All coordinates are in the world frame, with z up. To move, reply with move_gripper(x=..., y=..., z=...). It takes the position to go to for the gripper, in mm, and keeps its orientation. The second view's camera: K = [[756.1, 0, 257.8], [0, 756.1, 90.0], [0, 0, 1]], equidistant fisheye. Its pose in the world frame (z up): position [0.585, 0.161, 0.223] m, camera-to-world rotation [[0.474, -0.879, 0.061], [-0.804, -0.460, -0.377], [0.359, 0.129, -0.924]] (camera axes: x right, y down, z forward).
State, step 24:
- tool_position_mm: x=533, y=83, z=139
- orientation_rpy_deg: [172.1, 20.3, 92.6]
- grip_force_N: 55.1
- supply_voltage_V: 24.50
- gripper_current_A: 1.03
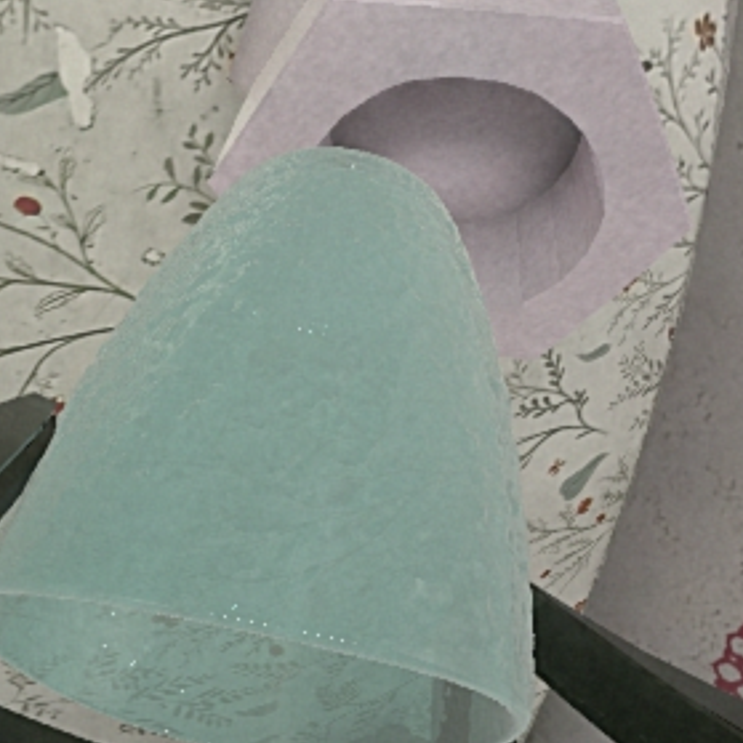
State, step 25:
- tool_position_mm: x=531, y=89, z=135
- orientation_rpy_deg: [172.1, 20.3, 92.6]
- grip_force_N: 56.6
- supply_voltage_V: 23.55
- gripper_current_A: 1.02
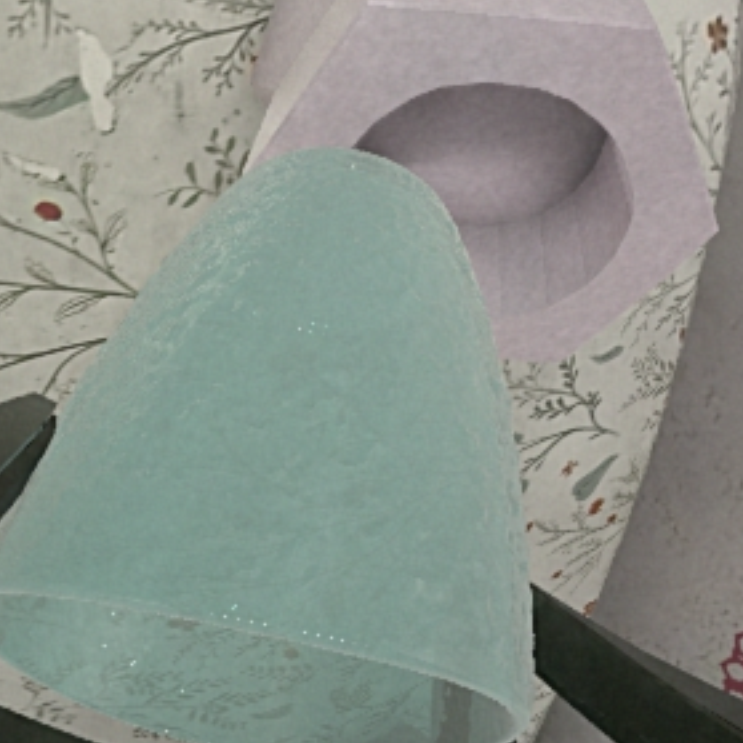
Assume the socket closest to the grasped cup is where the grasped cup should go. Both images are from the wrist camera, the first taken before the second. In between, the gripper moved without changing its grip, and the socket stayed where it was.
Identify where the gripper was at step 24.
x=533, y=83, z=139

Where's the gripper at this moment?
x=531, y=89, z=135
